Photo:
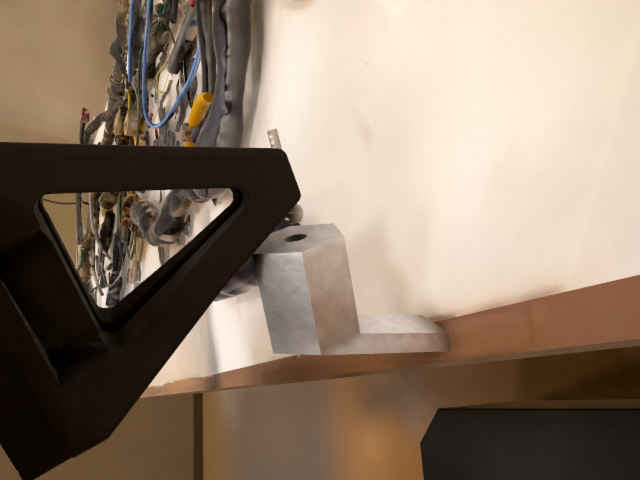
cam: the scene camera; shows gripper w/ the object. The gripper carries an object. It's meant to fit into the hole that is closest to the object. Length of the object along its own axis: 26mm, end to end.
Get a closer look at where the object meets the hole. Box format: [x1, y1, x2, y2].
[190, 80, 380, 270]
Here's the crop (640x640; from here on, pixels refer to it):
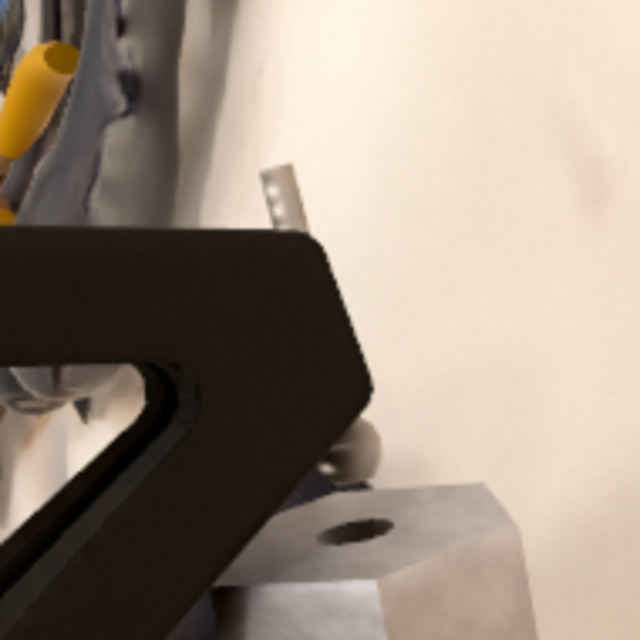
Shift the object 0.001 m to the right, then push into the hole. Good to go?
No. That move goes the wrong way. Tilt the object's back end 3 degrees to the right and 5 degrees toward the viewer, pivoting on its leading end. Move the object 0.001 m to the left. Then slide it straight in.
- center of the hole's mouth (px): (354, 531)
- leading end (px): (355, 480)
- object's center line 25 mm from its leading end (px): (281, 178)
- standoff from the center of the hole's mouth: 0.004 m
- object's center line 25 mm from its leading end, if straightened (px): (297, 176)
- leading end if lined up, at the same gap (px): (345, 482)
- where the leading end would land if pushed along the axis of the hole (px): (364, 530)
